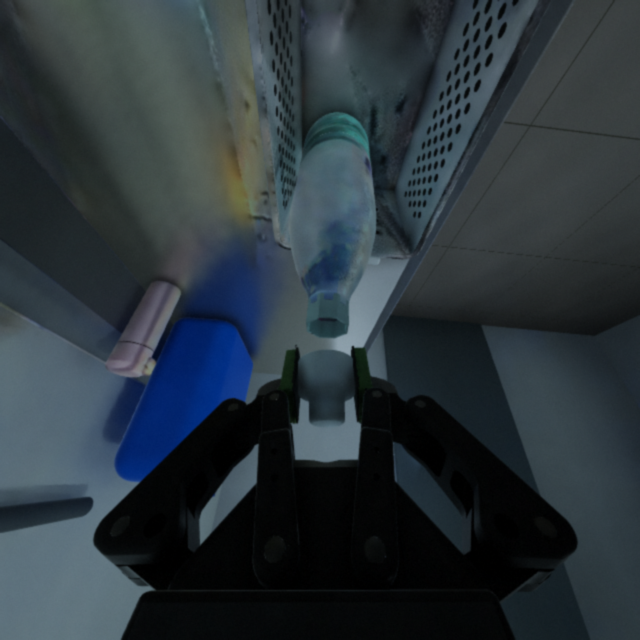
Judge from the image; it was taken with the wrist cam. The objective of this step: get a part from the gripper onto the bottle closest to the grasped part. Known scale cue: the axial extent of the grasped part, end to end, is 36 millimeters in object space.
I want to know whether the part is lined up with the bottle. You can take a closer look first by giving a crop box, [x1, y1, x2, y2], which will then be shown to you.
[240, 280, 400, 440]
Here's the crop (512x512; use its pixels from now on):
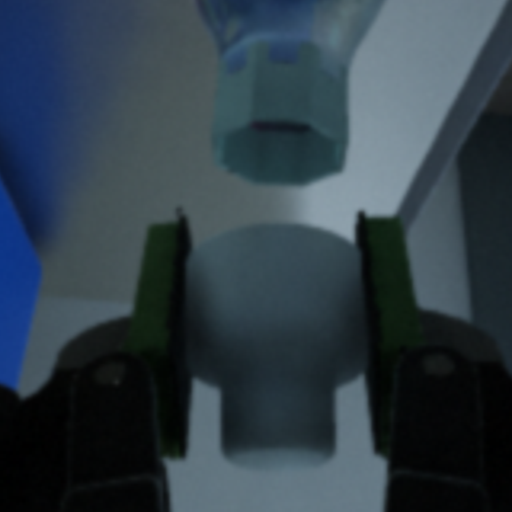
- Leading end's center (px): [275, 263]
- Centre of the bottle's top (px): [278, 154]
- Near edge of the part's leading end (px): [277, 218]
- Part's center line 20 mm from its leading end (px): [277, 365]
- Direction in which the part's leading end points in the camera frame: [0.00, -0.81, 0.59]
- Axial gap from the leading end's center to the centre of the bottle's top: 22.4 mm
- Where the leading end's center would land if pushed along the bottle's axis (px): [280, 162]
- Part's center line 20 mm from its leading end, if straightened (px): [270, 367]
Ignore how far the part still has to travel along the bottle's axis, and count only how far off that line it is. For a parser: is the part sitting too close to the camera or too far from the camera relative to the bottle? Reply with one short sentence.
It is too far from the camera.
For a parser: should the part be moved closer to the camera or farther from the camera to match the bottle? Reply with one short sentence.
It should be moved closer to the camera.
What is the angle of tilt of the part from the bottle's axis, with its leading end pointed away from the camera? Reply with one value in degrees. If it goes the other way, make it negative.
3
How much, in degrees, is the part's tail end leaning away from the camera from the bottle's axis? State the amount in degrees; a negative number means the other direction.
-3
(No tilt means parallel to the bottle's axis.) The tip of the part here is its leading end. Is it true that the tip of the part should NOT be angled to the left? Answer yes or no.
yes
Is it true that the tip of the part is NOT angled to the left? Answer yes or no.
no
